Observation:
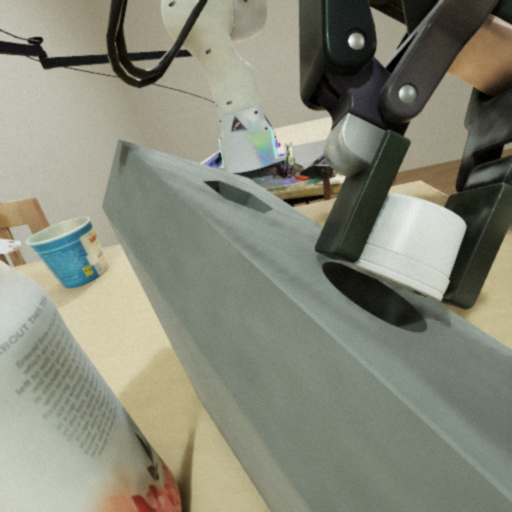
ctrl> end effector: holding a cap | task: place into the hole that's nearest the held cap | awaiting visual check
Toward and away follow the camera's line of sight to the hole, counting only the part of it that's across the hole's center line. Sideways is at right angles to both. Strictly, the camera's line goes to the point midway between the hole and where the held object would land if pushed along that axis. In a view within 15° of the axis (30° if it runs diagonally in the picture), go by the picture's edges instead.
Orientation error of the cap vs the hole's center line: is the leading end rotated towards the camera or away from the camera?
towards
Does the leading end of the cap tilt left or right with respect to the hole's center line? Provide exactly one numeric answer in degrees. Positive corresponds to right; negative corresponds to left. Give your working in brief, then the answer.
Leading end at (383, 279)
20 mm back along its center line: (409, 221)
If it were straight, that would be at (421, 224)
The difference has a component of 12.0 px left
At about 3.56 px/mm, that's 12.0 / 3.56 = 3.4 mm
Its rear end leans asin(3.4 / 20) = 10° that way, so its leading end points right
=> +10
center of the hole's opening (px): (372, 292)
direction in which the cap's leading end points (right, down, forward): [-0.39, 0.92, 0.04]
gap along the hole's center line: 5.5 mm
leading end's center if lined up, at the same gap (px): (382, 278)
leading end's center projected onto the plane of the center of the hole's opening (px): (374, 293)
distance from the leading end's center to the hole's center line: 0.5 mm
